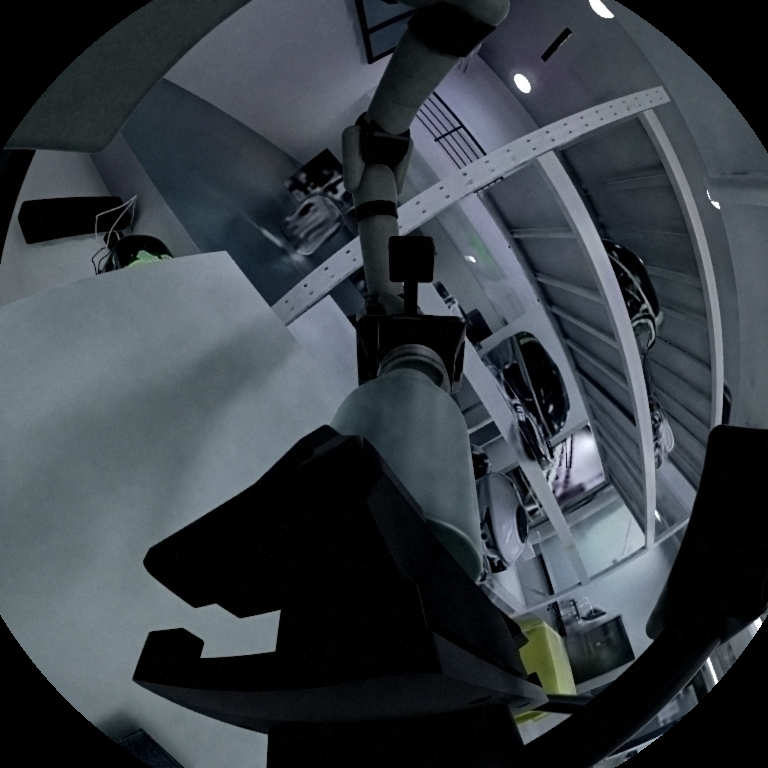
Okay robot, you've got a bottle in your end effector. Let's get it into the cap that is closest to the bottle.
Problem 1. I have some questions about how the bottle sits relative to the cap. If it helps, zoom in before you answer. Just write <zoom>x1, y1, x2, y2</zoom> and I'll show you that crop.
<zoom>350, 300, 530, 480</zoom>
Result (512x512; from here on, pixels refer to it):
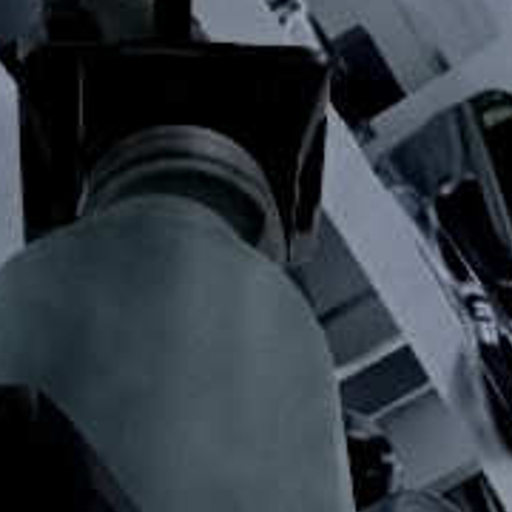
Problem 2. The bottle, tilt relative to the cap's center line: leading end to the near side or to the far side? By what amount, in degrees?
2° to the near side
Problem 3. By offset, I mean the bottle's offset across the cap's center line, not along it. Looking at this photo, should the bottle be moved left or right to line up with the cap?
It should be moved right.
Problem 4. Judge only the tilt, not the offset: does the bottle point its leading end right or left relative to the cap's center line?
right
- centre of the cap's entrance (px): (178, 262)
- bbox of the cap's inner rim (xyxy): [78, 167, 276, 348]
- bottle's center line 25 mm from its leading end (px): (150, 336)
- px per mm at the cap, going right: 4.3
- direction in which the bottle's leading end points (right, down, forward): [0.14, -0.44, 0.89]
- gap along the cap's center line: 0.0051 m
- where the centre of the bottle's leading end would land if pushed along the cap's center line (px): (160, 268)
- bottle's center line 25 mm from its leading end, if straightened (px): (159, 333)
